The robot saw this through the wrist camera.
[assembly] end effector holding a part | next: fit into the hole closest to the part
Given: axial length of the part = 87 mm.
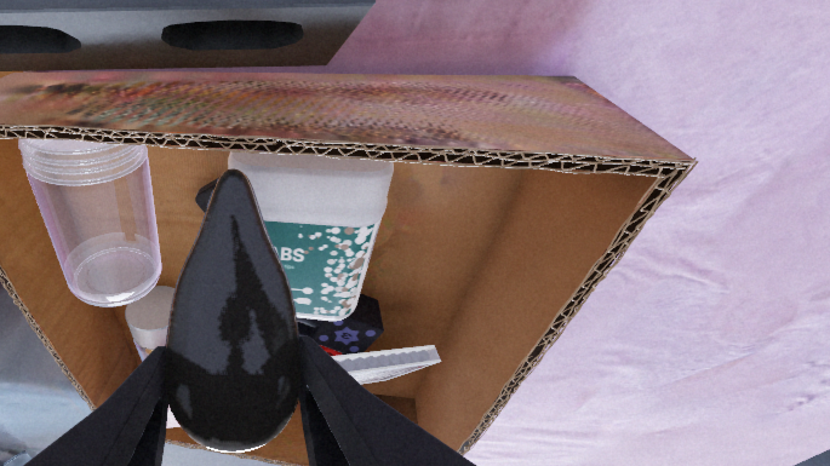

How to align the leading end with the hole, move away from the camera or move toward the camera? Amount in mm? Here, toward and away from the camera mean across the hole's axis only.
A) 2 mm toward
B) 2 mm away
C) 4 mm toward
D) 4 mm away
C

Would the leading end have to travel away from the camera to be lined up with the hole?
no

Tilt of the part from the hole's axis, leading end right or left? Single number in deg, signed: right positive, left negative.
+1

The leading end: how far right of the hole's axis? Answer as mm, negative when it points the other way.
0

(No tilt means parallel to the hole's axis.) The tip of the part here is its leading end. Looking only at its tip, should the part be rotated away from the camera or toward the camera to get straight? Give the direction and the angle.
Toward the camera, 19°

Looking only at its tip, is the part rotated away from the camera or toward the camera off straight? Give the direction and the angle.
Away from the camera, 19°
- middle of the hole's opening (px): (232, 36)
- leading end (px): (233, 169)
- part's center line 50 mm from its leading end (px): (233, 327)
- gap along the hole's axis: 37 mm
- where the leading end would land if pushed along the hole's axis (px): (231, 40)
